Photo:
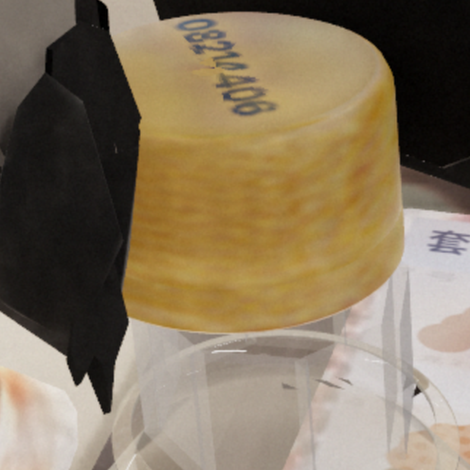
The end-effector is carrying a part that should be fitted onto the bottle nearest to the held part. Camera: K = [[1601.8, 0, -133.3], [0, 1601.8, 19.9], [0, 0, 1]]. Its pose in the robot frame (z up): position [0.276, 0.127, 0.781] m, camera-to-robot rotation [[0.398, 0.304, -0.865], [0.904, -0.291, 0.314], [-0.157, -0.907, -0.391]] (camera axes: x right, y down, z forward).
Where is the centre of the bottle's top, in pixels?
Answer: (269, 286)
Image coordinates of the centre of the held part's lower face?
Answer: (231, 246)
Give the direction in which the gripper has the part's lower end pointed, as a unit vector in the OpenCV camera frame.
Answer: [0.15, 0.93, 0.35]
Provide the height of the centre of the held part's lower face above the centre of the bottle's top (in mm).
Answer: 1
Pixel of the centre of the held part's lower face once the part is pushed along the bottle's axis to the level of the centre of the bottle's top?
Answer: (232, 260)
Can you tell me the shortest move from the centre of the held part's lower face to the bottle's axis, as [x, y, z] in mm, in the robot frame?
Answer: [5.2, 0.1, 0.0]
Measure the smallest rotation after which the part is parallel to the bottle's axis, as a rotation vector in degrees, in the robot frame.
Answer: [2, 2, 0]
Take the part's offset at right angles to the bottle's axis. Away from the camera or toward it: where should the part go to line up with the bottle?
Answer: Toward it
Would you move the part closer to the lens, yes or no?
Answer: Yes
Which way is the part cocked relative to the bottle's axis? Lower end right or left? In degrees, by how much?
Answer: 0°
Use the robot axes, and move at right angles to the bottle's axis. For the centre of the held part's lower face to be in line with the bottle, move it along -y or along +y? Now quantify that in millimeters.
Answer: 0 mm
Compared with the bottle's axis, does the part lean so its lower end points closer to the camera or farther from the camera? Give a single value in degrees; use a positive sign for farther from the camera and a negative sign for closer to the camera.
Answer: -3
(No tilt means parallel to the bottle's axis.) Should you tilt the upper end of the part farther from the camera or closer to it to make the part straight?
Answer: closer
